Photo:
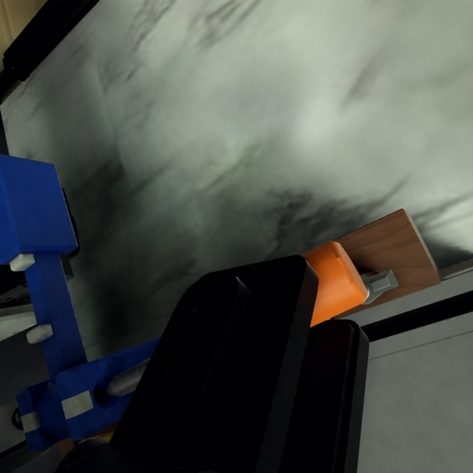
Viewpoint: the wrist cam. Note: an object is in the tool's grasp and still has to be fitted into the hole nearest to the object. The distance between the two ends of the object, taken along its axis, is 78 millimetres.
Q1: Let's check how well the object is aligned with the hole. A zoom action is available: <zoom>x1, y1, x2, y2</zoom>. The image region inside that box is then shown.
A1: <zoom>70, 350, 170, 450</zoom>
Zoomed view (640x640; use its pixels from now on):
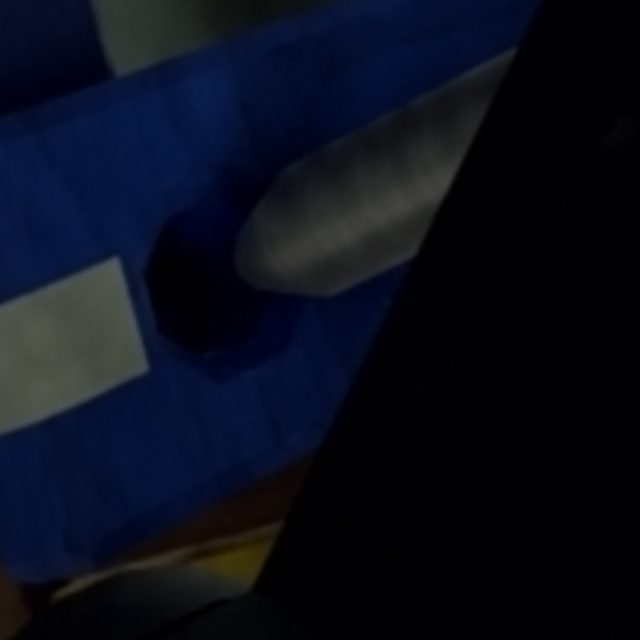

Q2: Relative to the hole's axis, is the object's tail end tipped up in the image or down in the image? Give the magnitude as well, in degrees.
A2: Up, 5.3°

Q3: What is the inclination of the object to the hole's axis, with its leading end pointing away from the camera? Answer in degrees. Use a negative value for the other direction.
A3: -7.5

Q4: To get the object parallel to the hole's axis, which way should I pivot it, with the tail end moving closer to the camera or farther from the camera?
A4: Closer

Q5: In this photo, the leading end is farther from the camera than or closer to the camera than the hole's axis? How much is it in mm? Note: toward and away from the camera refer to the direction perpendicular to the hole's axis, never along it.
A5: Farther, 0.2 mm

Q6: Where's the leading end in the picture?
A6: (255, 258)

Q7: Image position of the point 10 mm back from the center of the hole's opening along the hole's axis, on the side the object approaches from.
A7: (363, 221)

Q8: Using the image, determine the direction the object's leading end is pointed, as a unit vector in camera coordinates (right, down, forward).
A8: [-0.81, 0.49, 0.33]

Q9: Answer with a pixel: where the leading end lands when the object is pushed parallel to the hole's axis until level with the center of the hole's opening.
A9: (229, 267)

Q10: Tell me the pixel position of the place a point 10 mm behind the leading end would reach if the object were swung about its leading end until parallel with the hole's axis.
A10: (395, 208)
